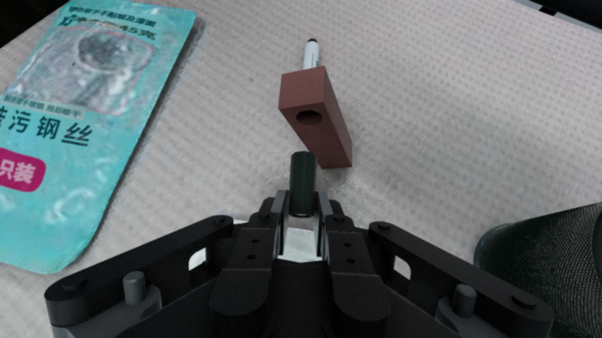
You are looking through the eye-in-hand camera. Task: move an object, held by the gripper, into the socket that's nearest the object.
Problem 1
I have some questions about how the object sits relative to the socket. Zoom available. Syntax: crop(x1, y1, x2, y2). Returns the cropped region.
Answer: crop(230, 80, 410, 260)
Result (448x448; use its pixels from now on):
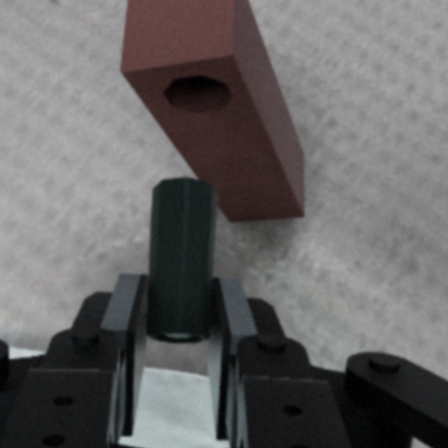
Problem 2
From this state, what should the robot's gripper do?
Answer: Shift the object 2 mm to the right and 7 mm nearer to the camera. Then slide it straight in.
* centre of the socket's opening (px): x=198, y=95
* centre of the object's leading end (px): x=184, y=190
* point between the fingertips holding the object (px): x=177, y=325
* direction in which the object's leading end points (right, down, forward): [0.05, -0.93, 0.37]
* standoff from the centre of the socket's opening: 23 mm
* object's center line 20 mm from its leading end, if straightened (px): x=180, y=267
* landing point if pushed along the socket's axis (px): x=189, y=108
